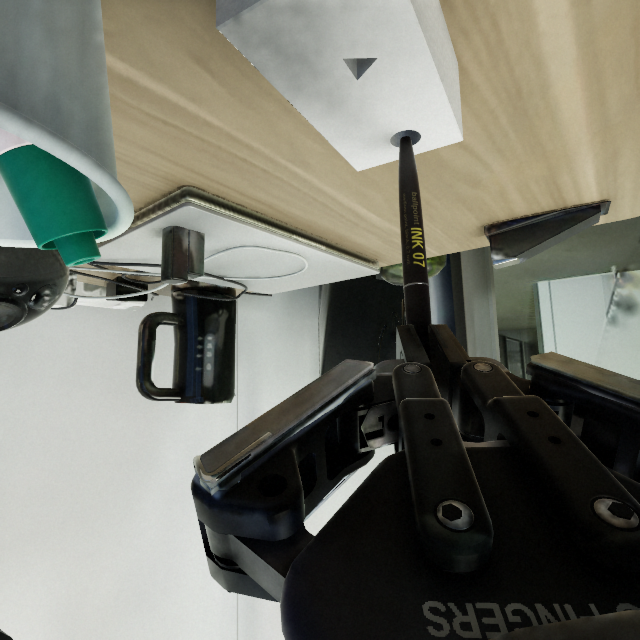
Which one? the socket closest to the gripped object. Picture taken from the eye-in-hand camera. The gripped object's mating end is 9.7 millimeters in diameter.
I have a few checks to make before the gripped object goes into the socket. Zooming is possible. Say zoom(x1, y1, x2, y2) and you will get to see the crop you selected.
zoom(330, 90, 460, 220)
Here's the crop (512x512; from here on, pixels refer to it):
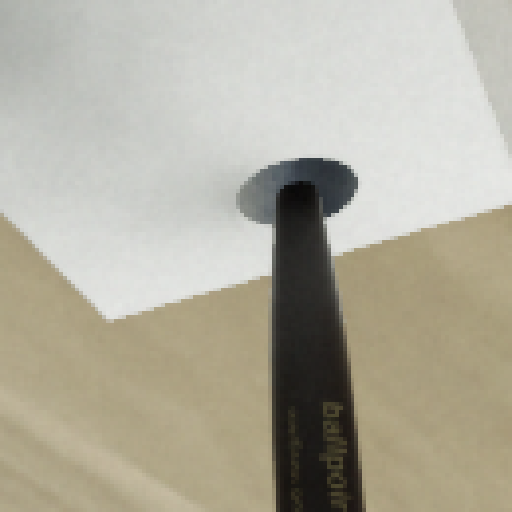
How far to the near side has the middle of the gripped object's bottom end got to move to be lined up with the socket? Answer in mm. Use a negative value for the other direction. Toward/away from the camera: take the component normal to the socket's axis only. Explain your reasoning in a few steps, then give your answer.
Leading end at (296, 196), socket at (297, 193)
Gap along the axis ≈ 0.3 mm
Pushed straight in, it lands at (296, 193)
Its miss has a component of 0.3 px to the far side
Scale that way ≈ 4.63 px/mm
Offset = 0.3 / 4.63 = 0.1 mm
Answer: +0.1
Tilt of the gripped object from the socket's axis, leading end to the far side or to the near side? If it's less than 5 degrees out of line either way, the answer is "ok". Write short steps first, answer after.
Leading end at (296, 196)
30 mm back along its center line: (313, 418)
If it were straight, that would be at (308, 432)
The difference has a component of 11.9 px to the near side
At about 3.54 px/mm, that's 11.9 / 3.54 = 3.4 mm
Its rear end leans asin(3.4 / 30) = 7° that way, so its leading end points to the far side
Answer: far side
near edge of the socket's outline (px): (295, 158)
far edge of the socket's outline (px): (299, 225)
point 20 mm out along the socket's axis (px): (305, 349)
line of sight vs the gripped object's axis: 53 degrees
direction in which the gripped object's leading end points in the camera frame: [-0.01, -0.97, 0.24]
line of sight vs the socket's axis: 59 degrees
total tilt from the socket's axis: 7 degrees
